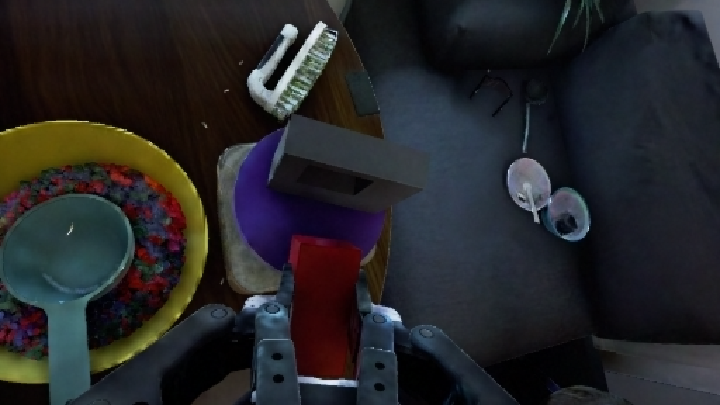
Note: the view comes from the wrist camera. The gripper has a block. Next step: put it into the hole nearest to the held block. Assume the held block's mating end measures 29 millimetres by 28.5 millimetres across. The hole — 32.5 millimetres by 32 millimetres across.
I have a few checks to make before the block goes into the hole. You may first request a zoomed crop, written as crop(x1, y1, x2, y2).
crop(160, 75, 490, 405)
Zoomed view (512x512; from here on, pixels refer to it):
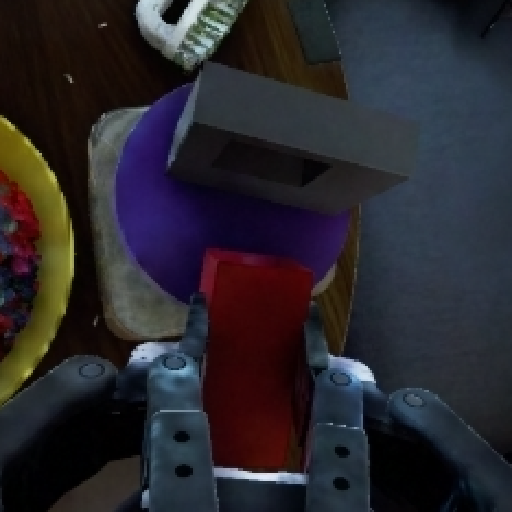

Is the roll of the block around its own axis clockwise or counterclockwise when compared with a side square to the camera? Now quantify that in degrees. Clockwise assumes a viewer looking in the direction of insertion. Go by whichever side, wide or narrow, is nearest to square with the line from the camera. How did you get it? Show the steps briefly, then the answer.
Across its leading end, its midline runs from (211, 253) to (302, 264)
Square to the camera, that would run from (211, 252) to (304, 266)
So it's rolled about 13° clockwise
So: clockwise, 13 degrees

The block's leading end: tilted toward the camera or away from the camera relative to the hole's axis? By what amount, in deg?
toward, 16 degrees

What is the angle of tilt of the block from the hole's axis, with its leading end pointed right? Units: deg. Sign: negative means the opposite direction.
-1

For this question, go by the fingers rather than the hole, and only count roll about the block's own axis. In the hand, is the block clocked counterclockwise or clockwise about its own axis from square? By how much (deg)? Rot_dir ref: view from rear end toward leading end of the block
clockwise, 9 degrees

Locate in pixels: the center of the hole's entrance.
(269, 165)

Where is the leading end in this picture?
(257, 259)

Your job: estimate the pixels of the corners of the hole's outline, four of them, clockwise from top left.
(230, 139), (333, 165), (301, 188), (210, 166)

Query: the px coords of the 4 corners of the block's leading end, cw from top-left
(205, 247), (291, 257), (315, 272), (217, 261)

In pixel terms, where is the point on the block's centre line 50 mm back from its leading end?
(233, 417)

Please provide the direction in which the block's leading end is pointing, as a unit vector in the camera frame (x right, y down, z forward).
[0.15, -0.99, -0.02]

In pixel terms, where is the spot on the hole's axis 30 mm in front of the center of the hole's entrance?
(252, 257)

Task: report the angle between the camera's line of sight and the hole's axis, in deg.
73 degrees

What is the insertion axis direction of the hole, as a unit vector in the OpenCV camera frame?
[0.15, -0.95, 0.26]

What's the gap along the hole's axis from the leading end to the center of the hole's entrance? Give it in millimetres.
30.4 mm

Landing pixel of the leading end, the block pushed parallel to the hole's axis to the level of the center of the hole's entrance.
(274, 166)

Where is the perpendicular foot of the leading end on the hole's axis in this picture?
(252, 258)

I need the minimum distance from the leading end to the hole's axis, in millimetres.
1.7 mm
